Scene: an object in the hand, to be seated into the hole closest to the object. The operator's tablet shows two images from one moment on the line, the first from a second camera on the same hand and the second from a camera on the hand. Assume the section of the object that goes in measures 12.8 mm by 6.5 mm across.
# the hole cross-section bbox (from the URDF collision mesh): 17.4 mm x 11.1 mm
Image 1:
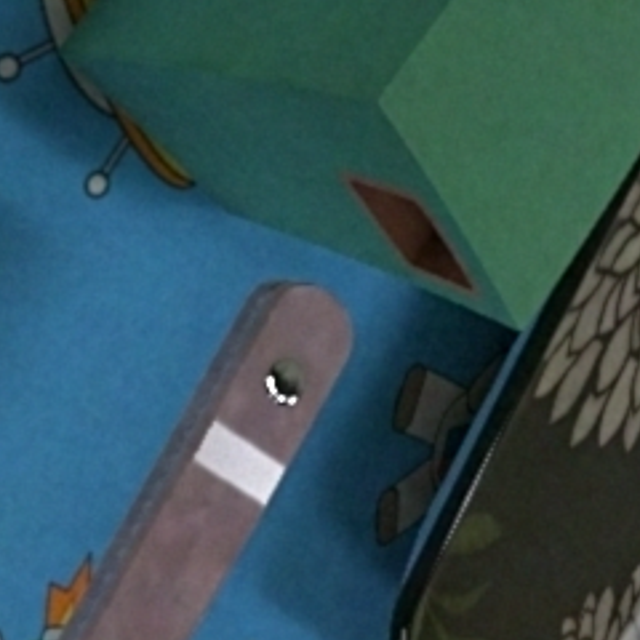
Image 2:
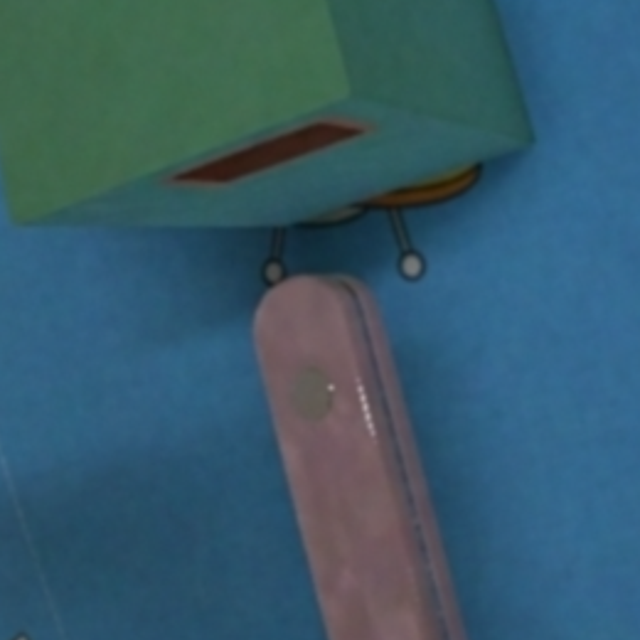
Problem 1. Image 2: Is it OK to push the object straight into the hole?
Not yet. Tilt the object's tail end 7 degrees away from the camera, pivoting on its leading end. Twist it 13 degrees clockwise, as seen from its tail end. Move the object 6 mm toward the camera. Then slide it straight in.
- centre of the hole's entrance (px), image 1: (413, 235)
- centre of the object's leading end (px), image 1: (317, 291)
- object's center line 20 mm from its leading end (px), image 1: (238, 437)
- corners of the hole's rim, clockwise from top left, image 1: (345, 178), (418, 201), (476, 292), (408, 264)
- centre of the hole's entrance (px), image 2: (268, 154)
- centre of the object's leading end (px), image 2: (303, 278)
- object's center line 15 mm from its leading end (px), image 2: (340, 420)
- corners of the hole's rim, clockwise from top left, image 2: (166, 178), (317, 121), (368, 131), (226, 182)
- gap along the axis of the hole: 12 mm
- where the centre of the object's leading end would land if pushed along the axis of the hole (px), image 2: (274, 164)
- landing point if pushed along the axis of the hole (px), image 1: (373, 213)
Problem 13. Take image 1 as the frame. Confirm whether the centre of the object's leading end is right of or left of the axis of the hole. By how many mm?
5 mm left
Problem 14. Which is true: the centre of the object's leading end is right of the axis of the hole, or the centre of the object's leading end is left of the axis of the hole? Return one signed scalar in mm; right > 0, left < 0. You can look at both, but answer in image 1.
-5
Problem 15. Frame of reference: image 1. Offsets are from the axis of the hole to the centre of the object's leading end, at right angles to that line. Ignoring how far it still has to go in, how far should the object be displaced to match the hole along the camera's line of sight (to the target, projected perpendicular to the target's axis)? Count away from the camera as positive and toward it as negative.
-2 mm
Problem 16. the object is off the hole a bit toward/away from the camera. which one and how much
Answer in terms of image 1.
away, 2 mm
